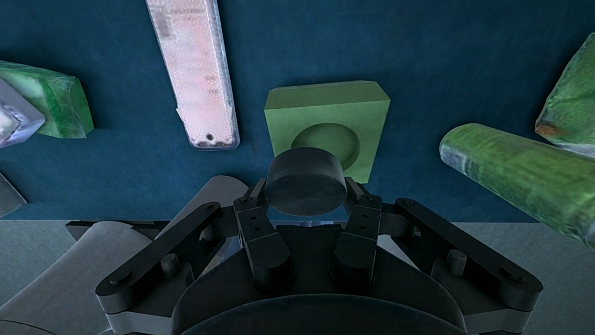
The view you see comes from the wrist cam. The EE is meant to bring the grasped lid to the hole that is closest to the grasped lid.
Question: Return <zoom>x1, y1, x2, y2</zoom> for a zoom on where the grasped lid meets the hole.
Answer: <zoom>200, 40, 400, 240</zoom>
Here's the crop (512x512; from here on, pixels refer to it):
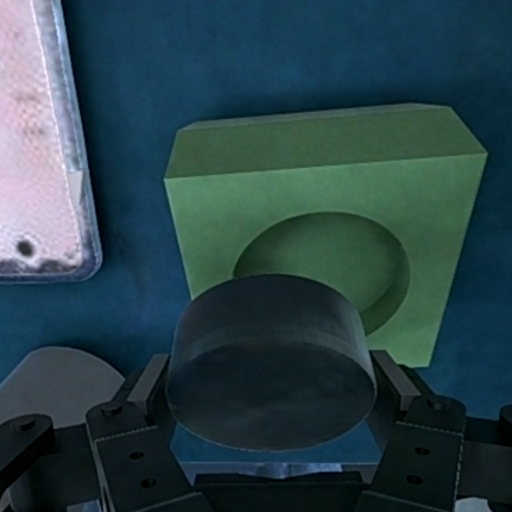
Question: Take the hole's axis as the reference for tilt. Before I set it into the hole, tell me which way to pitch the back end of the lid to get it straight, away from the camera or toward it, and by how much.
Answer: Toward the camera by 4.3°
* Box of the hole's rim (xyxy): [231, 211, 410, 349]
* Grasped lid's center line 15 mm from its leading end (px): (270, 379)
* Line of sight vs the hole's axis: 40.7°
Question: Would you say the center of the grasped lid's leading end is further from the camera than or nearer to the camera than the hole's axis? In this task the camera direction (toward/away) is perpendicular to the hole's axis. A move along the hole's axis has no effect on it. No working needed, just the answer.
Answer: Nearer
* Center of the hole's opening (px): (319, 289)
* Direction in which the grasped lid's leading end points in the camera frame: [0.00, -0.75, 0.66]
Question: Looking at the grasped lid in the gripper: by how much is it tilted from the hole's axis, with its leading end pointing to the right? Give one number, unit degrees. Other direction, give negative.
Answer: 0.5
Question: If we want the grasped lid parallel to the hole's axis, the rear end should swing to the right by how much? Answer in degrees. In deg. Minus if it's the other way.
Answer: 0.5
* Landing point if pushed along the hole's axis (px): (266, 283)
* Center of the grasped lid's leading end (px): (268, 341)
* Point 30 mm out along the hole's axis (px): (328, 347)
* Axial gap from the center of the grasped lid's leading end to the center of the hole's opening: 30.2 mm
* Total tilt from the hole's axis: 4.3°
